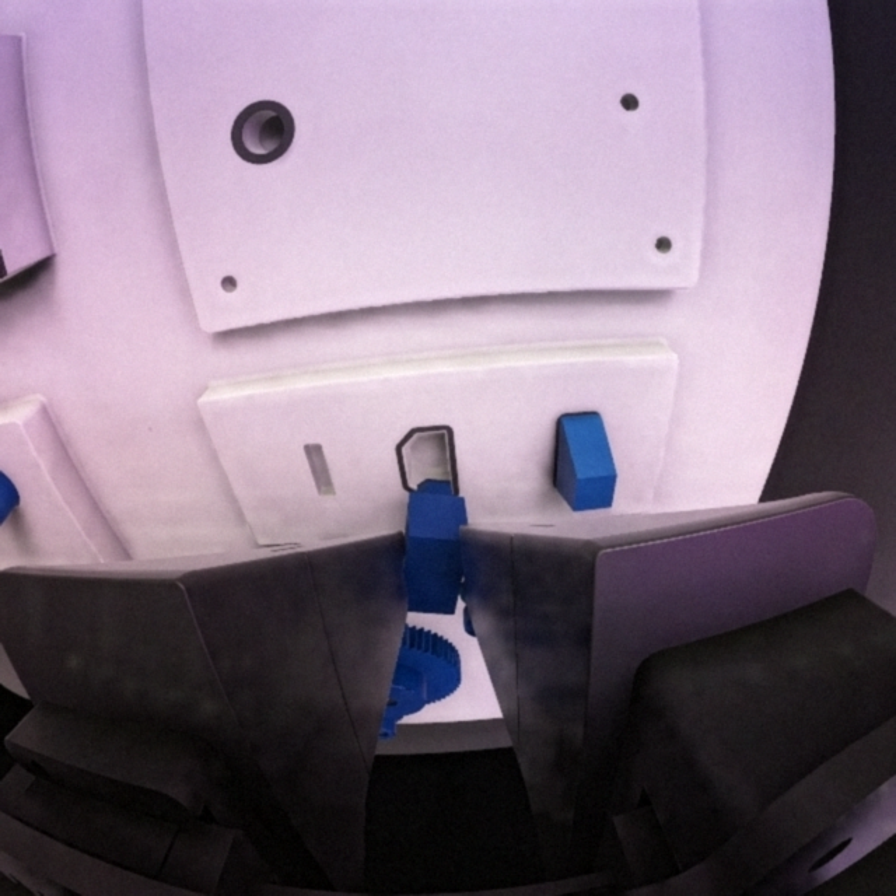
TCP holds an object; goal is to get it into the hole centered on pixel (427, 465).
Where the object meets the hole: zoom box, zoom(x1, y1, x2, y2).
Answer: zoom(260, 380, 560, 680)
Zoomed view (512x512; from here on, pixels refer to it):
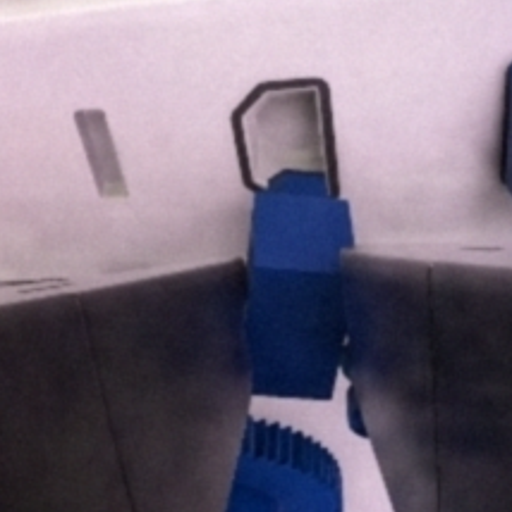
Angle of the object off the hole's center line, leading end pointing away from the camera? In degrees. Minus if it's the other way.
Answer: 8
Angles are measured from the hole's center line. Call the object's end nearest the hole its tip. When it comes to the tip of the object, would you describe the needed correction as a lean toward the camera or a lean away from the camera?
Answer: Toward
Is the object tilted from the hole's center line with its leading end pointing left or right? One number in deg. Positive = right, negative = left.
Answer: -1
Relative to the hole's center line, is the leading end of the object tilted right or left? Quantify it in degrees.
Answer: Left, 1 degree
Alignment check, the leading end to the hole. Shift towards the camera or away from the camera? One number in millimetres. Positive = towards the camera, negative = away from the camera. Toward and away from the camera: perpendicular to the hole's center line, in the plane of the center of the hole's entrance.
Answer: 9.9
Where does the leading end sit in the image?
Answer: (290, 218)
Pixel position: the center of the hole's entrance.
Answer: (285, 146)
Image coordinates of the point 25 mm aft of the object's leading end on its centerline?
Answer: (294, 333)
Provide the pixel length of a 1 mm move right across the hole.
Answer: 7.0
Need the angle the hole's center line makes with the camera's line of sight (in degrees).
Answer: 37 degrees
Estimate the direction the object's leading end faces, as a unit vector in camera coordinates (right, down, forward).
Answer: [-0.05, -0.45, 0.89]
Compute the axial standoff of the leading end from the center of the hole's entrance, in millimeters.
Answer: 4.3 mm
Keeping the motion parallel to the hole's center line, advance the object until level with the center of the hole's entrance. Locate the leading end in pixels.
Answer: (290, 199)
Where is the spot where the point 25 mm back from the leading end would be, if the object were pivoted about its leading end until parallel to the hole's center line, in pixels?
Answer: (291, 352)
